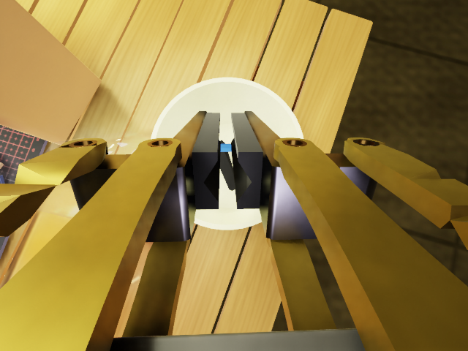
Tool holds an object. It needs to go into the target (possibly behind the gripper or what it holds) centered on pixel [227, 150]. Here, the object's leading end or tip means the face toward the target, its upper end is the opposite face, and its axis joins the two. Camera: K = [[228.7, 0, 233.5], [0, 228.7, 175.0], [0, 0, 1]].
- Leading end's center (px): [225, 148]
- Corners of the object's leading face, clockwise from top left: [219, 145], [232, 145], [232, 151], [219, 152]
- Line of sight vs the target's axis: 14 degrees
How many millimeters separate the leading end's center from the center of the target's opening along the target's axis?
Unclear when looking along the axis: roughly 0 to 13 mm. A look from the side would help.
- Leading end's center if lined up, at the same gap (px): [226, 149]
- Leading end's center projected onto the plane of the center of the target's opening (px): [226, 149]
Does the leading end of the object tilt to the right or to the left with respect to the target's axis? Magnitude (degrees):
Hard to tell from this view: probably between 26 degrees left and 2 degrees right. I'd look again from closer, or from another side.
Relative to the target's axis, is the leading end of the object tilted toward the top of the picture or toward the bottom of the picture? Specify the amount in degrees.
Unclear from this view: somewhere between 9 degrees up and 19 degrees down. I'd look again from closer, or from another side.
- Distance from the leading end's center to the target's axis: 0.7 mm
